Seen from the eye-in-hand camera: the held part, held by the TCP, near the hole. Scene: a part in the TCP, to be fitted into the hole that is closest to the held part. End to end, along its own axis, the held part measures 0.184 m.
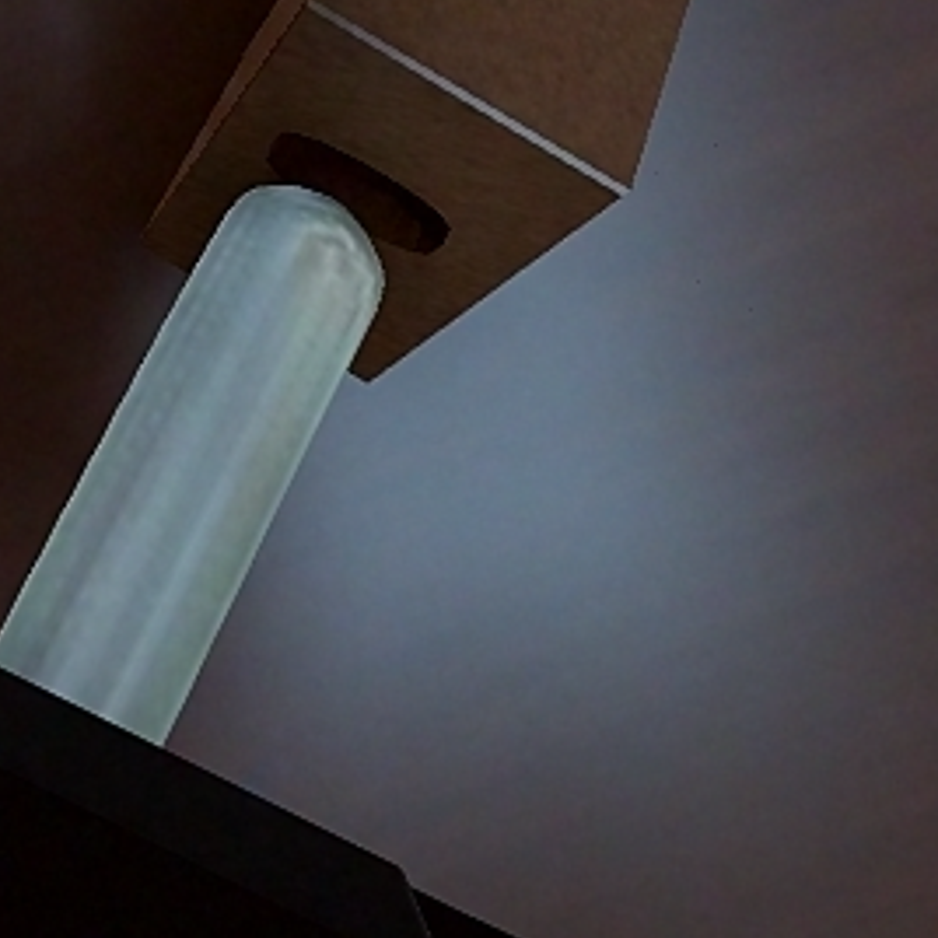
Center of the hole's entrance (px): (356, 194)
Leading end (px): (328, 209)
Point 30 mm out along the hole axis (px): (239, 445)
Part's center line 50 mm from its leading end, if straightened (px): (104, 681)
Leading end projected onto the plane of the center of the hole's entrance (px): (339, 185)
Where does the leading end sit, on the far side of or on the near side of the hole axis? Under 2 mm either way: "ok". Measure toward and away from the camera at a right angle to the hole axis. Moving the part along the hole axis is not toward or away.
ok
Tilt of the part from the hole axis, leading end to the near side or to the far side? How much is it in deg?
Far side, 7°
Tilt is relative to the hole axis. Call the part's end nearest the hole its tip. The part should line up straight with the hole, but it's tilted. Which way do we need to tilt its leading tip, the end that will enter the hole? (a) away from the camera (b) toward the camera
b
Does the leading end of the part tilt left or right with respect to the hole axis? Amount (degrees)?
Right, 2°
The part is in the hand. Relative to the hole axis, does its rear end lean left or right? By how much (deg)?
Left, 2°
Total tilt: 7°
